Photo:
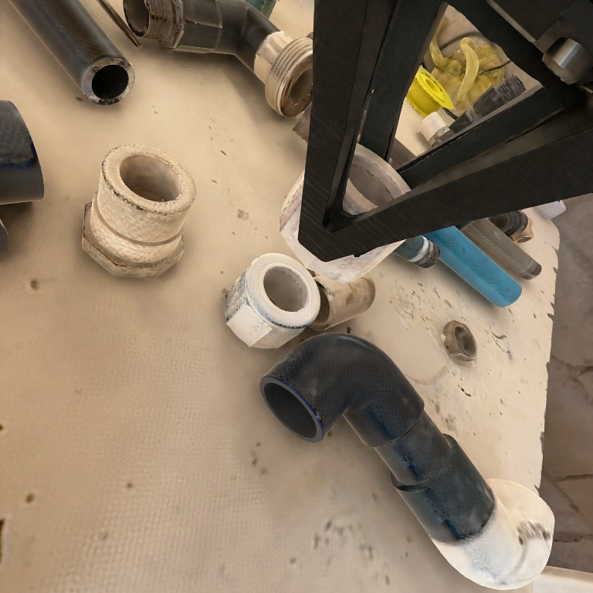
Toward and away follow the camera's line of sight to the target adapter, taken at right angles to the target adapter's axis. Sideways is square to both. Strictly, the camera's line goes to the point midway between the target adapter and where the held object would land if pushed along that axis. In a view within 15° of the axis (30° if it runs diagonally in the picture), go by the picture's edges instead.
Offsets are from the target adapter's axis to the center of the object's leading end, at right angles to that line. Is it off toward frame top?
Yes
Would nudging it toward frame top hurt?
Yes
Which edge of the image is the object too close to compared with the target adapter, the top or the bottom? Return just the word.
top
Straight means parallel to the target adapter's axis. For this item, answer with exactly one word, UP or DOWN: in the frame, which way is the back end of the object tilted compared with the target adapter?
UP
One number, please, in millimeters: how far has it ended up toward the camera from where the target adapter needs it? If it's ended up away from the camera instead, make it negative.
+2.2 mm
